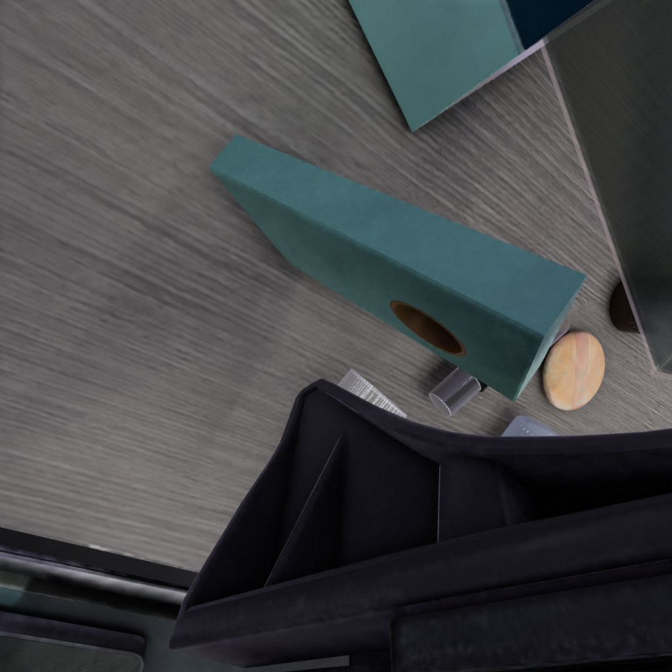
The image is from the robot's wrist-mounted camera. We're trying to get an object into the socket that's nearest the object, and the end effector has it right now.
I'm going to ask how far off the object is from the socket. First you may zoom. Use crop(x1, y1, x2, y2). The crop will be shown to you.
crop(310, 250, 500, 440)
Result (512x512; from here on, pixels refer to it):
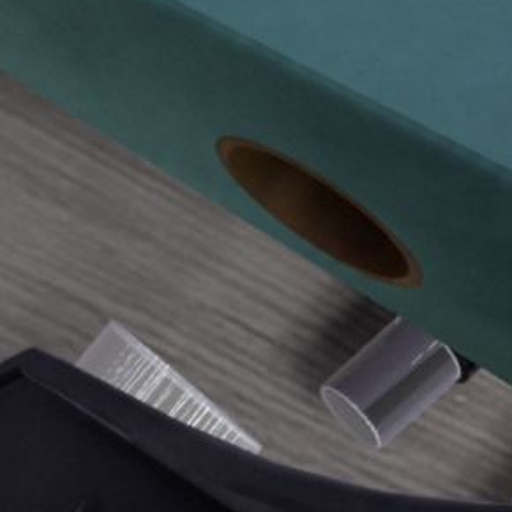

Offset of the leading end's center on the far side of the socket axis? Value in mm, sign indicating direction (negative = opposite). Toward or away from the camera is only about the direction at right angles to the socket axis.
2

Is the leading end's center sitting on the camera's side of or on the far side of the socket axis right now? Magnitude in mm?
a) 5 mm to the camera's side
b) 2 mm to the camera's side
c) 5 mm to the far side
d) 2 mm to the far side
d

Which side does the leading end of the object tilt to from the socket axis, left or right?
Right

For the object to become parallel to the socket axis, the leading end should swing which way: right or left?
Left

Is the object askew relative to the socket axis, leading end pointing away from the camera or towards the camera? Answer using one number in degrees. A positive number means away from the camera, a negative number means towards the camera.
-3.5

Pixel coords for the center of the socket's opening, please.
[314, 213]

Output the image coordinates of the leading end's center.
[186, 381]

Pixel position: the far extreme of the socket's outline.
[300, 232]

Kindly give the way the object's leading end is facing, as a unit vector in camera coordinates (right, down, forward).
[0.64, -0.77, 0.02]

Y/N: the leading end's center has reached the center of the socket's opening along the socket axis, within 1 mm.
No

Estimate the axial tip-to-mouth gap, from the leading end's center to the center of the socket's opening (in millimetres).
28

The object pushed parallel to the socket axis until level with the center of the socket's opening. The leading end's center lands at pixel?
[310, 214]

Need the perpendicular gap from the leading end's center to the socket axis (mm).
2
